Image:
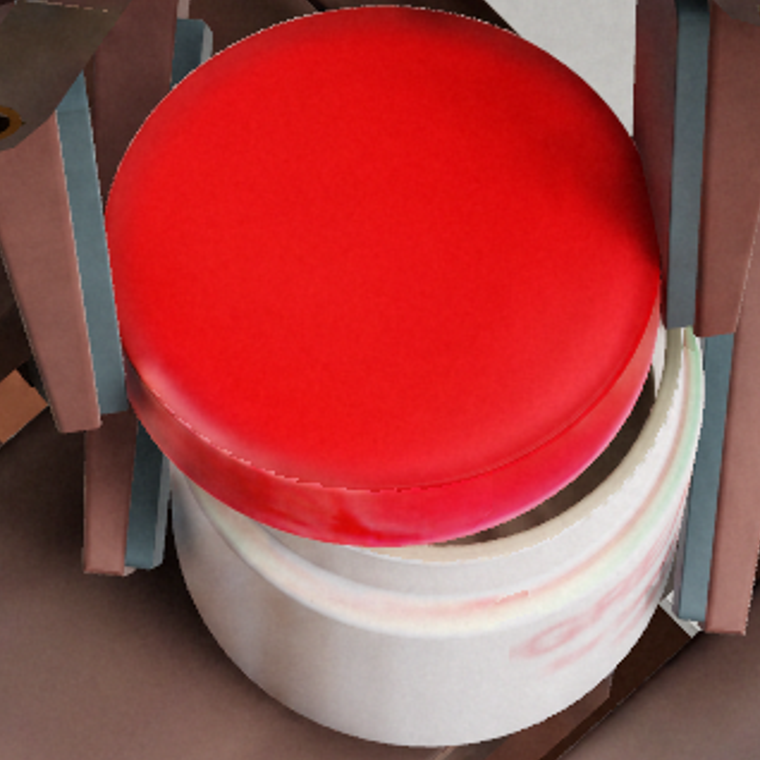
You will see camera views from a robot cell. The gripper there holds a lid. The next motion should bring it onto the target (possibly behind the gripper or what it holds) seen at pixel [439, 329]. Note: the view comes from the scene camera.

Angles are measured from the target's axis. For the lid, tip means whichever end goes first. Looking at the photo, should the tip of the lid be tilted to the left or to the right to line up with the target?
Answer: To the left.

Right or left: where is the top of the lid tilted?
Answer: left

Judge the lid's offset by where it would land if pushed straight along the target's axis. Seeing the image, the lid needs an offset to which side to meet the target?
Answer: The right

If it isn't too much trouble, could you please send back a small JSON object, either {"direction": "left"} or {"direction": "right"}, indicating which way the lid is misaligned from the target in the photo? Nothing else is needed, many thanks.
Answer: {"direction": "left"}

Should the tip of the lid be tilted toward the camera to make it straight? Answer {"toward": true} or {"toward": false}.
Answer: {"toward": false}

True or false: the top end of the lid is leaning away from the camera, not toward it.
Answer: True

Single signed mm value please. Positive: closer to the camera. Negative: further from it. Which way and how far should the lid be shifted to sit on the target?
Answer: -1.3

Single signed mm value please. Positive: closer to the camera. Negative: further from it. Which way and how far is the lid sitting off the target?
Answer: 1.3
